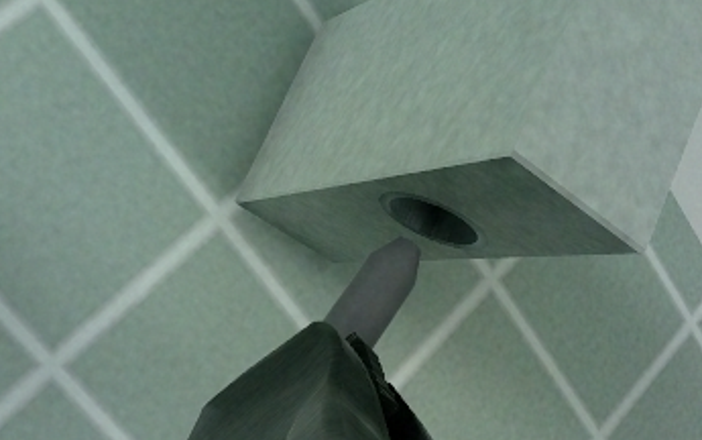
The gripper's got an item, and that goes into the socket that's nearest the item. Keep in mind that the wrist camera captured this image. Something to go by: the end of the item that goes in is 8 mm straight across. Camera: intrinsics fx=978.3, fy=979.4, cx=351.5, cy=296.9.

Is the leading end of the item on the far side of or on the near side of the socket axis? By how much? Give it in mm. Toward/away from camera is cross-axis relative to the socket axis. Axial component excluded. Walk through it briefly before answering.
Leading end at (409, 245), socket at (433, 221)
Gap along the axis ≈ 4.2 mm
Pushed straight in, it lands at (420, 220)
Its miss has a component of 3.8 px to the far side
Scale that way ≈ 2.18 px/mm
Offset = 3.8 / 2.18 = 1.7 mm
Final answer: Far side, 1.7 mm

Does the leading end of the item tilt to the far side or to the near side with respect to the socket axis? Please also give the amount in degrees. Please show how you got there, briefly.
If it were straight, the item would be seen about 73° from end-on
It's seen about 63° from end-on
Its rear end leans 73 - 63 = 10° to the near side, so its leading end points to the far side
Final answer: Far side, 10°

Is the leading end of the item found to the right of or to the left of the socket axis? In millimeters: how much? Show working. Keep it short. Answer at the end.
Leading end at (409, 245), socket at (433, 221)
Gap along the axis ≈ 4.2 mm
Pushed straight in, it lands at (420, 220)
Its miss has a component of 12.4 px left
Scale that way ≈ 6.9 px/mm
Offset = 12.4 / 6.9 = 1.8 mm
Final answer: Left, 1.8 mm

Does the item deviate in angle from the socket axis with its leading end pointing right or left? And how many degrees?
Right, 9°
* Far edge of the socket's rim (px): (427, 234)
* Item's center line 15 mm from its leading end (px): (354, 324)
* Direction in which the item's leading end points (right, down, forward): [0.53, -0.76, 0.38]
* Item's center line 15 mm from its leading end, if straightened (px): (367, 338)
